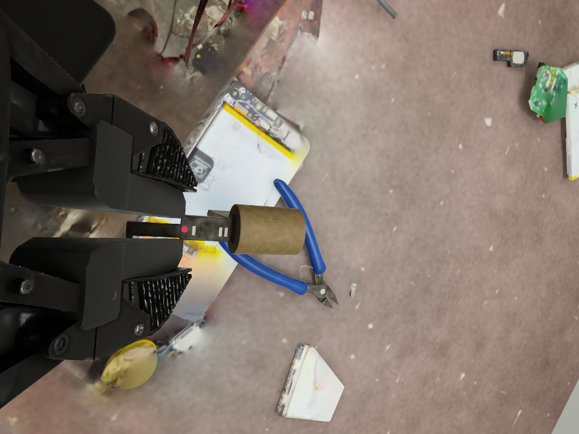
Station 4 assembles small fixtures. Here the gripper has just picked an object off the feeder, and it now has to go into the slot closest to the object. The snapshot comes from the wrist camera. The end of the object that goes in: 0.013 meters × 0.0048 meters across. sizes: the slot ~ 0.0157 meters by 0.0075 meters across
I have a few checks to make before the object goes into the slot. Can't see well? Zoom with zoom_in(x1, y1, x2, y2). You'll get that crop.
zoom_in(130, 150, 270, 290)
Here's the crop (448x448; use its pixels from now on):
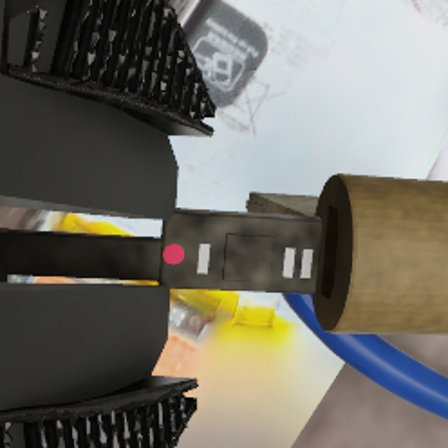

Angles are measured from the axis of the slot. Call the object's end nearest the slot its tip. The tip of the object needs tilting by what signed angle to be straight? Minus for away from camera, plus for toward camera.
-4°

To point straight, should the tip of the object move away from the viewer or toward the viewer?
away

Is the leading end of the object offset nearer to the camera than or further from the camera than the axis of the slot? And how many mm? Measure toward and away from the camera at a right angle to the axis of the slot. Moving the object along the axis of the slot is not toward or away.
0.0 mm

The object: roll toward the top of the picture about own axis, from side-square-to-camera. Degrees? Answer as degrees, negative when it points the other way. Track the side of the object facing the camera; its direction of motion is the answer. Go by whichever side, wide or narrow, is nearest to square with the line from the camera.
-14

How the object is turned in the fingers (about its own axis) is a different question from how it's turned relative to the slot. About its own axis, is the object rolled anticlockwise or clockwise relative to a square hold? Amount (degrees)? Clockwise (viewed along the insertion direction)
14° clockwise

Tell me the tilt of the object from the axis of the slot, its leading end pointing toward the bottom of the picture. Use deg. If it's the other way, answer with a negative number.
0

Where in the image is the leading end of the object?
(318, 255)

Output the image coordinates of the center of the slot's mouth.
(330, 252)

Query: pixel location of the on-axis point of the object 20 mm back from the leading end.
(198, 249)

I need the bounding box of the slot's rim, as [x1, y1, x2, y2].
[321, 205, 338, 299]

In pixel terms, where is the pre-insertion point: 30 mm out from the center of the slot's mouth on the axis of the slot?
(150, 244)

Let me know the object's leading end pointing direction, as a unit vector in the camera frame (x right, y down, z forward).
[0.94, 0.06, 0.34]

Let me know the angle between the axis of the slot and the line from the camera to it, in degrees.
74

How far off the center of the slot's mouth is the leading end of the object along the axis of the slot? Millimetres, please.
2.1 mm

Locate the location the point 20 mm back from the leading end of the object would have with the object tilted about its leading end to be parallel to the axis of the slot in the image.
(199, 250)

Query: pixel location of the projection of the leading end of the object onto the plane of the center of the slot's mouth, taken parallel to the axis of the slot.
(330, 256)
